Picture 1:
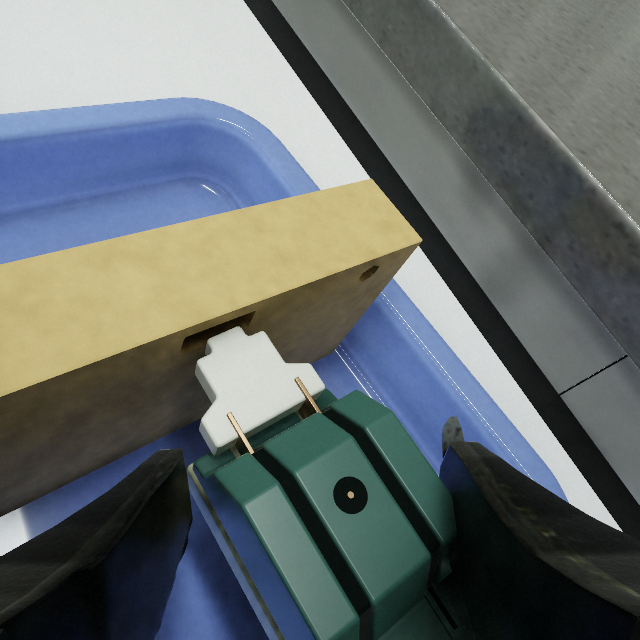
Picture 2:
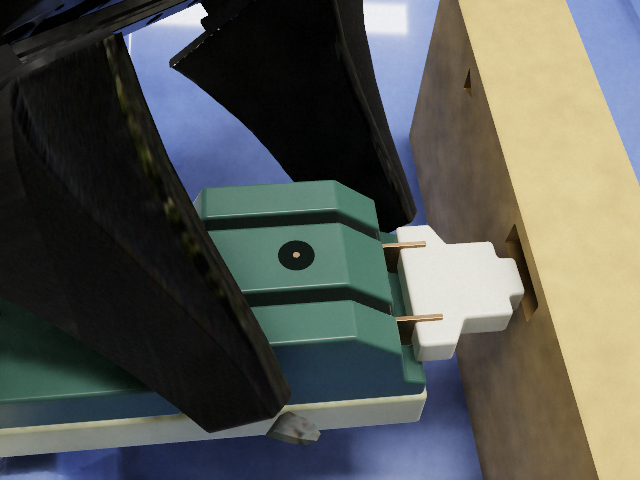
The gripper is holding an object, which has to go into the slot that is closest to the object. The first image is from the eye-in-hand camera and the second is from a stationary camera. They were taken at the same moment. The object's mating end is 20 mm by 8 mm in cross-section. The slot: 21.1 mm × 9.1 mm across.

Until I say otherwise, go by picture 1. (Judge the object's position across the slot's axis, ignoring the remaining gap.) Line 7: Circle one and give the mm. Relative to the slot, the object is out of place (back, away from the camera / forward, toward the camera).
Back, away from the camera, 3.3 mm

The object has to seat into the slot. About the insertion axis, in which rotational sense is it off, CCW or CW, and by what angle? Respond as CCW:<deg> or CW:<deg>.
CCW:7

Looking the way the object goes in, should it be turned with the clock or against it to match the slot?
With it

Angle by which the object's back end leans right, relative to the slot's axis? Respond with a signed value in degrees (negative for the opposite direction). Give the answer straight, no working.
-1

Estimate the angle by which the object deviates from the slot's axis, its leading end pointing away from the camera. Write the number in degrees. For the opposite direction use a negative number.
0
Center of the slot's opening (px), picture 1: (218, 332)
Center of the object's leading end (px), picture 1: (221, 338)
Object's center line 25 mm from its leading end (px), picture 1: (270, 418)
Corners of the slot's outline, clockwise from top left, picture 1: (184, 337), (256, 310), (247, 328), (178, 355)
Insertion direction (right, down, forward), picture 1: [-0.56, -0.78, 0.28]
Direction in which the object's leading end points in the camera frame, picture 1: [-0.55, -0.79, 0.29]
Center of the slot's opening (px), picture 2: (520, 272)
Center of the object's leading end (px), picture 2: (516, 283)
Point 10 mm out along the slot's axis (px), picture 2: (478, 275)
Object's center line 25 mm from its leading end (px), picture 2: (409, 291)
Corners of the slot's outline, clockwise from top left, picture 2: (514, 222), (538, 305), (526, 322), (504, 242)
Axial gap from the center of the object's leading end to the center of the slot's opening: 0.6 mm
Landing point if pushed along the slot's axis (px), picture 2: (518, 283)
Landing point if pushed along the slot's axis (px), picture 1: (220, 336)

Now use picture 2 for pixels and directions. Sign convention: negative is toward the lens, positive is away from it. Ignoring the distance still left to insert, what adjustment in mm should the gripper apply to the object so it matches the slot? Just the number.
-2.1
